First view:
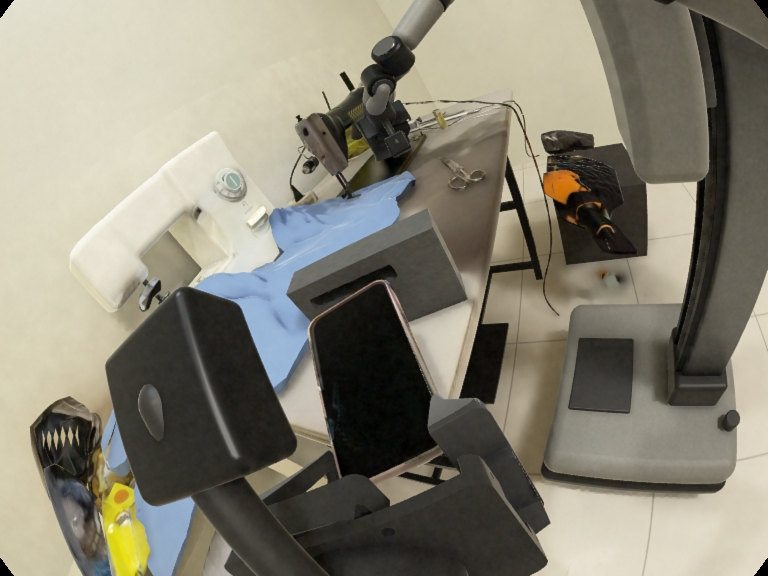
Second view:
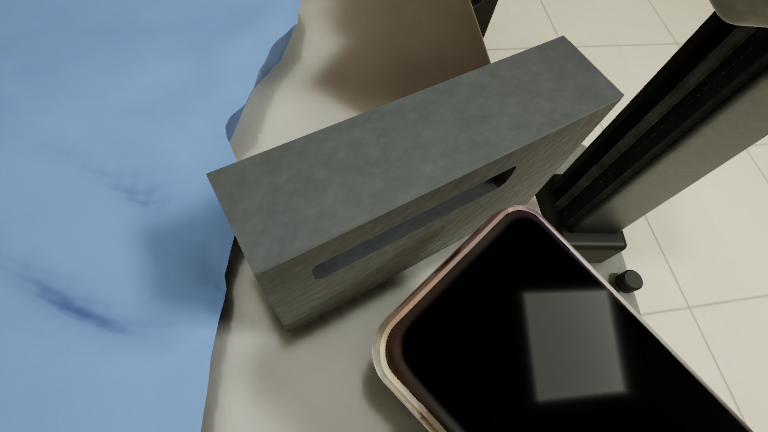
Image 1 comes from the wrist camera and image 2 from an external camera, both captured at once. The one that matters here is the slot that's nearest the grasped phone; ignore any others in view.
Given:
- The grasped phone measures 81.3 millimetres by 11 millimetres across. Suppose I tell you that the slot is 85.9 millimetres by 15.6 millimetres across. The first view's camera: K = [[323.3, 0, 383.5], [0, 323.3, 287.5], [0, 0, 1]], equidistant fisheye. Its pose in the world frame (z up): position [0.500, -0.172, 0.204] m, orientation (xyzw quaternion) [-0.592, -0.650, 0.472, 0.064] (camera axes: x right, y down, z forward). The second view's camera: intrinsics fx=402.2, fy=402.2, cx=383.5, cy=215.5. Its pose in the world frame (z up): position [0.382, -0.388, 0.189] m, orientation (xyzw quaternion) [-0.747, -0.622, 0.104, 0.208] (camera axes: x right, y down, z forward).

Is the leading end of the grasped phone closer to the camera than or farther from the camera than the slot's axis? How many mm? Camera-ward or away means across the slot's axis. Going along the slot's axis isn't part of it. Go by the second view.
2.0 mm closer
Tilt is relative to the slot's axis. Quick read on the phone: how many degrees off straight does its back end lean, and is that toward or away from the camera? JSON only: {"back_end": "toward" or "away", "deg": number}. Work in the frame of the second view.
{"back_end": "away", "deg": 12}
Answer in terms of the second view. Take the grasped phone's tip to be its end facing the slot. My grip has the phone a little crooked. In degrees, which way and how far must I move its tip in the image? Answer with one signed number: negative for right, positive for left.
-10°
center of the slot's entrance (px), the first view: (351, 289)
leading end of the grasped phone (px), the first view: (346, 302)
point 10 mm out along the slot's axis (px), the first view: (350, 296)
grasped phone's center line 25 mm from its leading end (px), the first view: (352, 322)
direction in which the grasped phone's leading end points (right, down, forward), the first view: [-0.26, -0.60, 0.76]
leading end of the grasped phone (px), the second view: (441, 262)
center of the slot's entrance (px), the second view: (420, 220)
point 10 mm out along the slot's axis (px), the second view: (436, 243)
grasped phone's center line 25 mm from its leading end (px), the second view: (494, 318)
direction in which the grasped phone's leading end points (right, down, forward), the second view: [-0.68, -0.72, 0.14]
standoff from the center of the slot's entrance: 17.1 mm
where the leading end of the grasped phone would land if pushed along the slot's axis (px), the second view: (415, 222)
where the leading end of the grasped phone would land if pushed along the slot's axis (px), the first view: (348, 289)
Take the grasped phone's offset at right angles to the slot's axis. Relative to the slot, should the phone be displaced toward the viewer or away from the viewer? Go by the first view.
Toward the viewer
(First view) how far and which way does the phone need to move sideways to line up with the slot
2.8 mm right
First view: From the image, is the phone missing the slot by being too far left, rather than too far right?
Yes
